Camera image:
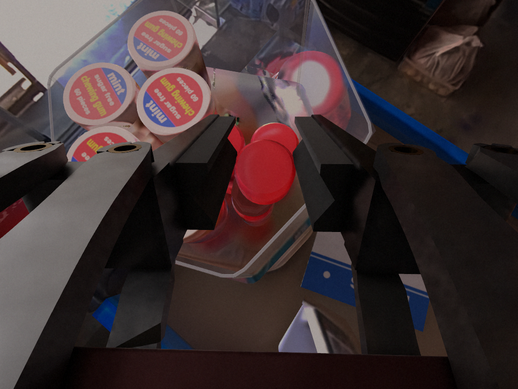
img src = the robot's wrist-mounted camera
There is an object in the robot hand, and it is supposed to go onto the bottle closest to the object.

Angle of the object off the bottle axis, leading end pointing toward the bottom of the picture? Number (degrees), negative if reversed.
0

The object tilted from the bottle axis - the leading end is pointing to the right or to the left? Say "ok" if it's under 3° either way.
ok

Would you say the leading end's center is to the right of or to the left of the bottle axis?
right

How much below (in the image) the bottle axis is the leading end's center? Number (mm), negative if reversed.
-4.3

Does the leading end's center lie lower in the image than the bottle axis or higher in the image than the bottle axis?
higher

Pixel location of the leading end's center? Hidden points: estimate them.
(264, 177)

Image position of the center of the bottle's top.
(251, 189)

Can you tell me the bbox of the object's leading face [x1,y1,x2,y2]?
[237, 152, 291, 204]

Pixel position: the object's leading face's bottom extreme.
(264, 205)

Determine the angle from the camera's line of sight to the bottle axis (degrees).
13

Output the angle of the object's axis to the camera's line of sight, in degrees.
15

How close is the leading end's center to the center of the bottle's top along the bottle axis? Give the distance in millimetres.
Unclear when looking along the axis: roughly 5 to 20 mm. A side view would help.

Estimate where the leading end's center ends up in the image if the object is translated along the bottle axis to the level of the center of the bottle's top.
(264, 181)

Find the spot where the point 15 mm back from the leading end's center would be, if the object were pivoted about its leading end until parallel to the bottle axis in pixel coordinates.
(264, 169)
